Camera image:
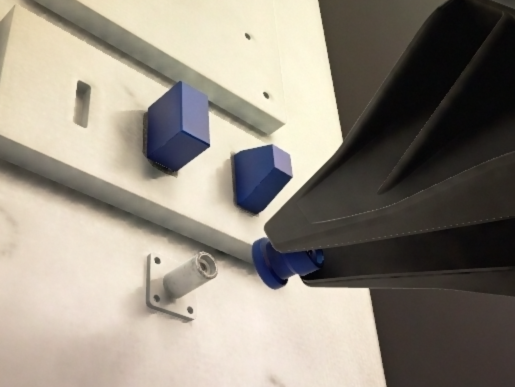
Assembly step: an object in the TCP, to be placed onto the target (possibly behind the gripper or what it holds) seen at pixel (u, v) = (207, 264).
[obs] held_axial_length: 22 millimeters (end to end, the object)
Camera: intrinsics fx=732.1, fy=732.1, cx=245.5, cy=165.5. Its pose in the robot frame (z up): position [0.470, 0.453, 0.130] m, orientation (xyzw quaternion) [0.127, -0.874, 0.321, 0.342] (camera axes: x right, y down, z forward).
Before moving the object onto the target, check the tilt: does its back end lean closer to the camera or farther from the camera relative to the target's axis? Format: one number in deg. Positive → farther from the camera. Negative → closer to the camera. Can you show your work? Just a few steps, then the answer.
Leading end at (264, 265)
10 mm back along its center line: (296, 251)
If it were straight, that would be at (291, 250)
The difference has a component of 5.4 px farther from the camera
At about 2.15 px/mm, that's 5.4 / 2.15 = 2.5 mm
Its back end leans asin(2.5 / 10) = 14° that way, so its leading end points closer to the camera
Answer: 14
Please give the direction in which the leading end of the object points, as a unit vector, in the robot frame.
[0.25, 0.10, -0.96]
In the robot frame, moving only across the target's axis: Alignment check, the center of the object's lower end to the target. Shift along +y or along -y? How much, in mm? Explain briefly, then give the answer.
Move down in the image ≈ -8.1 mm, along [-0.69, 0.72, 0.00]
Move farther from the camera ≈ -0.7 mm, along [-0.72, -0.69, 0.00]
y: -8.1 × 0.72 + -0.7 × -0.69 = -5.3 mm
Answer: 5.3 mm -y
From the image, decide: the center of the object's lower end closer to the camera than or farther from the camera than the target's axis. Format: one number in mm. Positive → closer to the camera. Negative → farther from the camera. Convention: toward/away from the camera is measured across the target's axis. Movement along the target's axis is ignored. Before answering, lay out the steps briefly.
Leading end at (264, 265), target at (207, 264)
Gap along the axis ≈ 16.7 mm
Pushed straight on, it lands at (223, 289)
Its miss has a component of 1.7 px farther from the camera
Scale that way ≈ 2.32 px/mm
Offset = 1.7 / 2.32 = 0.7 mm
Answer: -0.7
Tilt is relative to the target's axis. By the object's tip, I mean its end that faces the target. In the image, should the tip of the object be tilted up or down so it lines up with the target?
down
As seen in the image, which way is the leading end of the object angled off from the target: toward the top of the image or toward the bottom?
top
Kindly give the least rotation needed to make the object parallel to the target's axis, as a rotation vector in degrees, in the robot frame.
[-6, 14, 0]
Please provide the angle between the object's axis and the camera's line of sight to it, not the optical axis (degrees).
68
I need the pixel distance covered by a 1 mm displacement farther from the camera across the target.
2.3
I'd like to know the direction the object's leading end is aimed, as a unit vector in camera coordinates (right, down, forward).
[-0.84, 0.43, 0.34]
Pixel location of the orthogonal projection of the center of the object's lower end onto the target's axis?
(248, 240)
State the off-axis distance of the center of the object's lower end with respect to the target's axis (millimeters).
8.2
